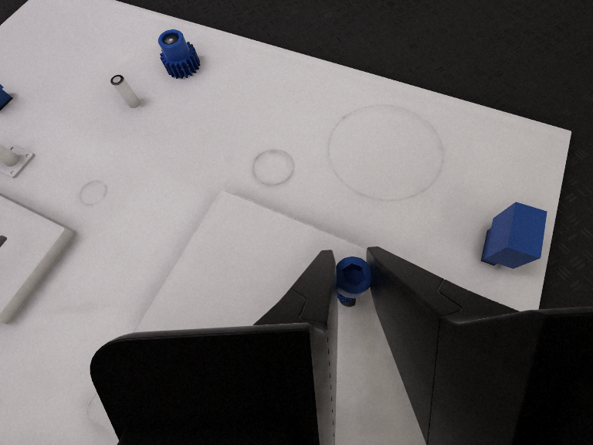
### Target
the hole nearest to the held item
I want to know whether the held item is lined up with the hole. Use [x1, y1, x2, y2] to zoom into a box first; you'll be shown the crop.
[300, 260, 400, 360]
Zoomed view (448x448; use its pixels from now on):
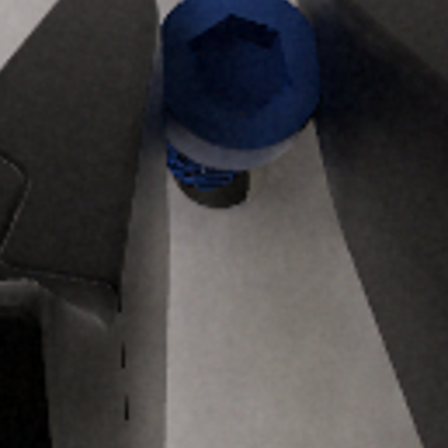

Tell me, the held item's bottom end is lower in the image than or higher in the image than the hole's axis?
higher

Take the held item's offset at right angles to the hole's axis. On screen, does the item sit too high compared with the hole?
Yes

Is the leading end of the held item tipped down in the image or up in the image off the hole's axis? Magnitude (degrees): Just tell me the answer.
3° down

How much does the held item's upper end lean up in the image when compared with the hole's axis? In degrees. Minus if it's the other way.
3
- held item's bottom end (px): (202, 144)
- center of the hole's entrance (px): (218, 158)
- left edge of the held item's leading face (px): (157, 144)
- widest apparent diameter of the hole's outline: 101 px
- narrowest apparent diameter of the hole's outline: 95 px
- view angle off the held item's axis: 14°
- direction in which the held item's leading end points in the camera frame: [0.05, 0.42, 0.91]

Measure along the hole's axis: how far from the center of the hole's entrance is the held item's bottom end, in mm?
Hard to tell from nearly end-on: probably 0 to 12 mm. A look from the side would settle it.
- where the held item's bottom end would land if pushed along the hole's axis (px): (201, 147)
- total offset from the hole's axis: 2 mm
